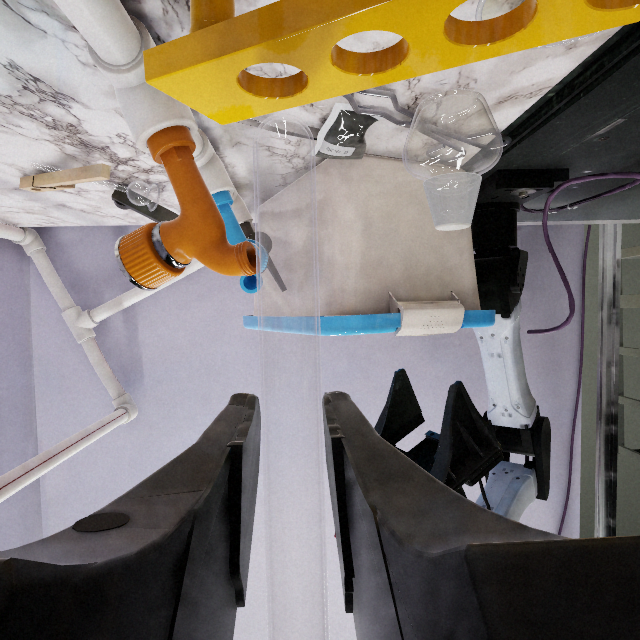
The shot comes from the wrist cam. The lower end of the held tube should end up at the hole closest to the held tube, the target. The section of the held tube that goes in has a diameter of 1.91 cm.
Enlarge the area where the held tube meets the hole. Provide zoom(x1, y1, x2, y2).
zoom(60, 0, 420, 360)
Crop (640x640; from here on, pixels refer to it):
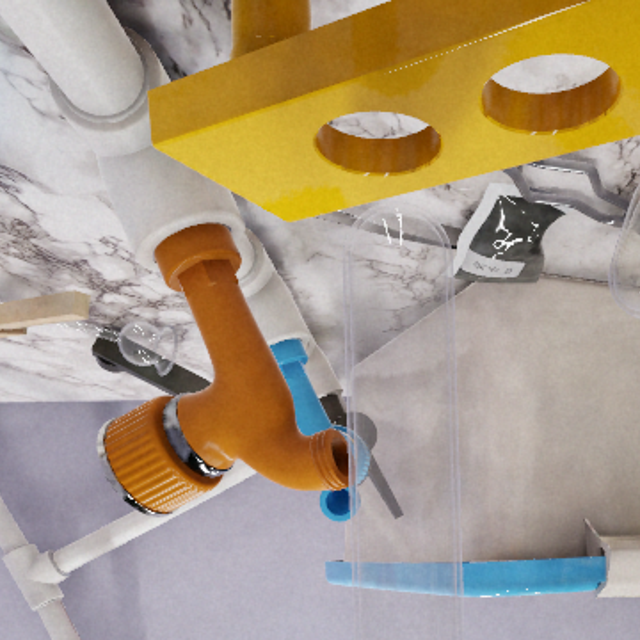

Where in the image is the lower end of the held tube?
(396, 206)

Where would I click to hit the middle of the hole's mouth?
(378, 146)

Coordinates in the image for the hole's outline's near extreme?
(377, 112)

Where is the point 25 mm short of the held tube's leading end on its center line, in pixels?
(400, 347)

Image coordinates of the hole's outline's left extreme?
(315, 145)

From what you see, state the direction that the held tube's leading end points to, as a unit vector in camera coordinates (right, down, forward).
[-0.03, -1.00, -0.01]

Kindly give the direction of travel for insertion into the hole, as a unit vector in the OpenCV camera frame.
[-0.03, -1.00, -0.02]

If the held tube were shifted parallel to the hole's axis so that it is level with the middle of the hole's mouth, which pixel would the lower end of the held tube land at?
(394, 146)

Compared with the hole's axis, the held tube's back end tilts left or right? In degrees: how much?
0.1° right

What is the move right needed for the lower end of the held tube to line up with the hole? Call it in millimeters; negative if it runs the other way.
-2.8

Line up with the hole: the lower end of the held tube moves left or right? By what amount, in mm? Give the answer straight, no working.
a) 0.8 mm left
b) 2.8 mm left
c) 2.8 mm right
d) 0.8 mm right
b

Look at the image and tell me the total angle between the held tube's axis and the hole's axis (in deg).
0.7
